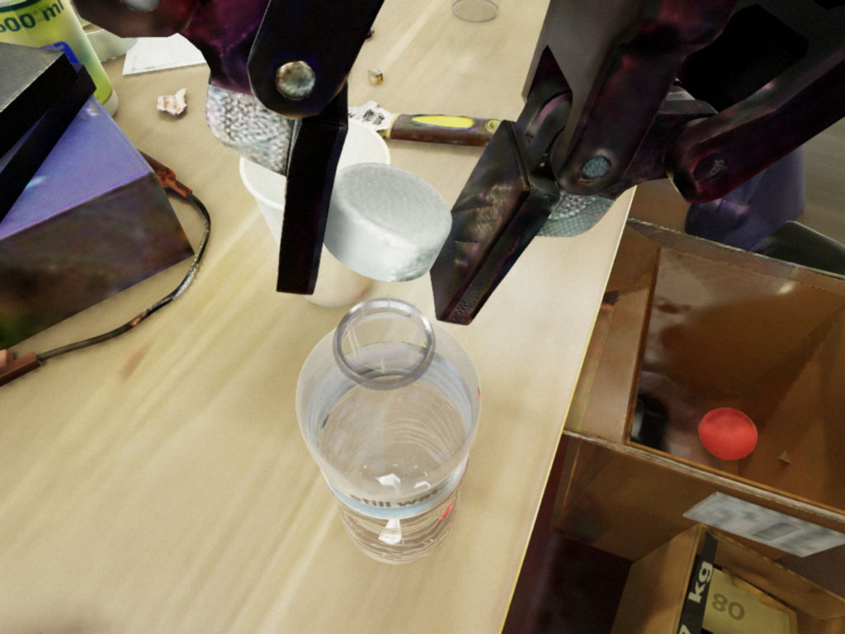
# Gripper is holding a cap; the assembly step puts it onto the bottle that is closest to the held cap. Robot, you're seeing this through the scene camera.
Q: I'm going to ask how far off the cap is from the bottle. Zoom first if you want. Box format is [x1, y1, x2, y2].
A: [220, 140, 480, 400]
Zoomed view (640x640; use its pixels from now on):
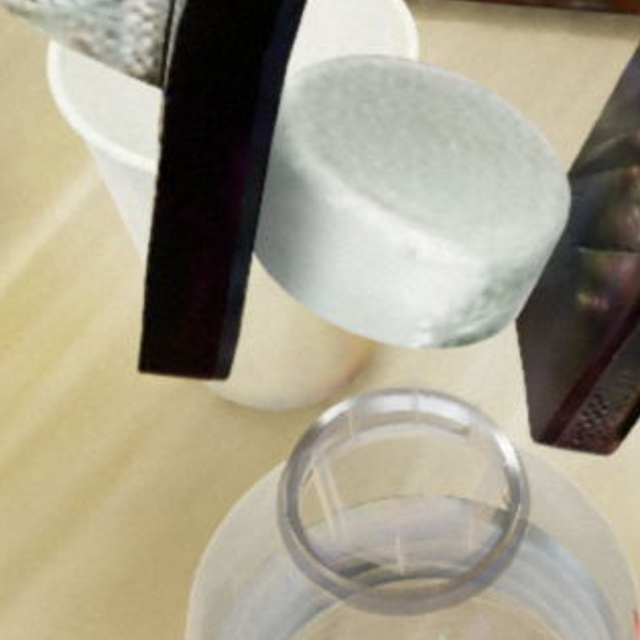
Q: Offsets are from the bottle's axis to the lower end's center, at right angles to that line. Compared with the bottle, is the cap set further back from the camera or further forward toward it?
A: Further forward
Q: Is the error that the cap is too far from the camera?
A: No
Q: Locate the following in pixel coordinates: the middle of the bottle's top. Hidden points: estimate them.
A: (407, 455)
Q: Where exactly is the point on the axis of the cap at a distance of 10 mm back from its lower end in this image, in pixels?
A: (421, 148)
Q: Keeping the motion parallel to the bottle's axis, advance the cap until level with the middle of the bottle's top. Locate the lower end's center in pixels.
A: (404, 469)
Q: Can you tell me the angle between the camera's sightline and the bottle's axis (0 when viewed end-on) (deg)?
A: 33
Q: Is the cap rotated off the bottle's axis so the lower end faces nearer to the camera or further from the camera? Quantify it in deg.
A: 8° nearer
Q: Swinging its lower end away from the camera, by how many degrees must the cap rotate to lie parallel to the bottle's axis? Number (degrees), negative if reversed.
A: 8
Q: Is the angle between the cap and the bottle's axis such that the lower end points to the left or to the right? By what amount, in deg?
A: 18° left
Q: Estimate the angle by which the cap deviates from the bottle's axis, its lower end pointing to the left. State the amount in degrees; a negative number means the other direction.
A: 18
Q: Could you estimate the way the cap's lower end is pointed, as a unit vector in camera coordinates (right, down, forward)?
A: [-0.32, 0.66, 0.68]
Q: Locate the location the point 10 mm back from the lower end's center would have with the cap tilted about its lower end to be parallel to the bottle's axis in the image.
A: (383, 157)
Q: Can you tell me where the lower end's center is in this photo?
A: (389, 241)
